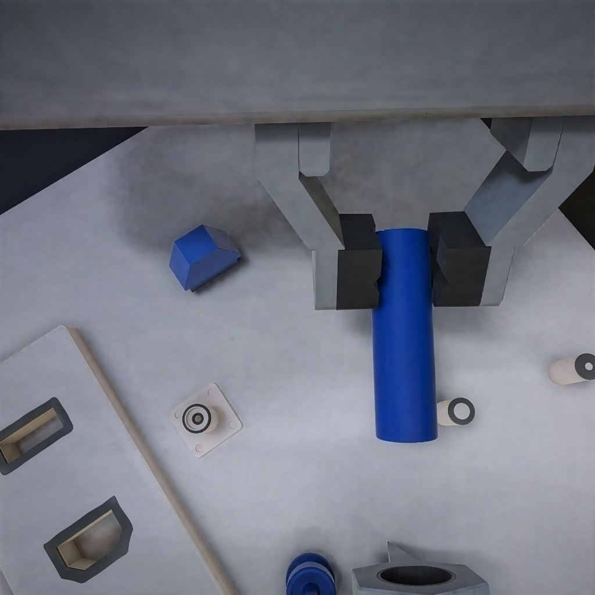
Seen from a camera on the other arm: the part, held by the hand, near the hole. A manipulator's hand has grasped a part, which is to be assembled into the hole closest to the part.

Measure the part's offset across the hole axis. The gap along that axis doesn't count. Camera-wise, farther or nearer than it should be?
Nearer
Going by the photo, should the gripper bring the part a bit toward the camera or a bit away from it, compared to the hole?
A bit away from the camera, 2.1 mm.
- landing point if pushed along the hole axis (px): (417, 577)
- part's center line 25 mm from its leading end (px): (402, 334)
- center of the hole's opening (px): (415, 575)
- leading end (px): (406, 439)
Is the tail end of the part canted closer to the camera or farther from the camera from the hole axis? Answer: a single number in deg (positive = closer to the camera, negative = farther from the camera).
+10
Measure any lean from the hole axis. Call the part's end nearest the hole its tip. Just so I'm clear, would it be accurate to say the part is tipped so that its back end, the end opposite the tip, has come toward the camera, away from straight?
Yes
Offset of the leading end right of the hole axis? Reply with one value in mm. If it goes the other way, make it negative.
+0.4
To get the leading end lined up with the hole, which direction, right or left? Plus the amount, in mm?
0.4 mm left
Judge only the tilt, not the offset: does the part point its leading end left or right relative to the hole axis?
left
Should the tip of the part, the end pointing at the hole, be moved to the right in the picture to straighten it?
Yes
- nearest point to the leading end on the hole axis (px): (404, 438)
